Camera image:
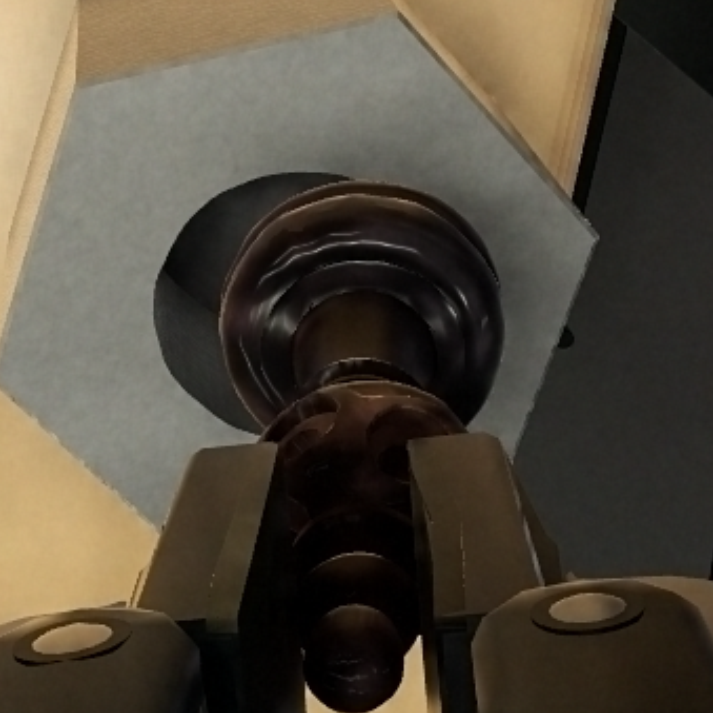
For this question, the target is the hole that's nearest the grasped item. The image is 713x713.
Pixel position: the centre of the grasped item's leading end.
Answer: (363, 307)
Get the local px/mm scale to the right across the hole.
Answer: 9.1
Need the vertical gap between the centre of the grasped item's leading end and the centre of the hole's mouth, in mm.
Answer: 17 mm
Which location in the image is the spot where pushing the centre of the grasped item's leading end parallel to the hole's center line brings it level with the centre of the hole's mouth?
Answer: (343, 254)
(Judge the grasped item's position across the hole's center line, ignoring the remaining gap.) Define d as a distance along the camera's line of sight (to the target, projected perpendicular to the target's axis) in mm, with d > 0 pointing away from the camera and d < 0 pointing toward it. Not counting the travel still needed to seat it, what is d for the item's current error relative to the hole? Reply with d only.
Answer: -4
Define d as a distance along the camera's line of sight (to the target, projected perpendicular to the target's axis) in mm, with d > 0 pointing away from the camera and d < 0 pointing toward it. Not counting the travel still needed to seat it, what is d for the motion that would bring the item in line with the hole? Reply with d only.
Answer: 4
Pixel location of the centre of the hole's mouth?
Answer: (298, 308)
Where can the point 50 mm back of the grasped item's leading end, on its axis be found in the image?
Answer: (359, 549)
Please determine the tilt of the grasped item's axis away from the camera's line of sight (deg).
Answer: 22 degrees
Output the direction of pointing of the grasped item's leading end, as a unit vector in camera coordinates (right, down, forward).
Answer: [-0.02, -0.37, 0.93]
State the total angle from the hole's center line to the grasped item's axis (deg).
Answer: 8 degrees
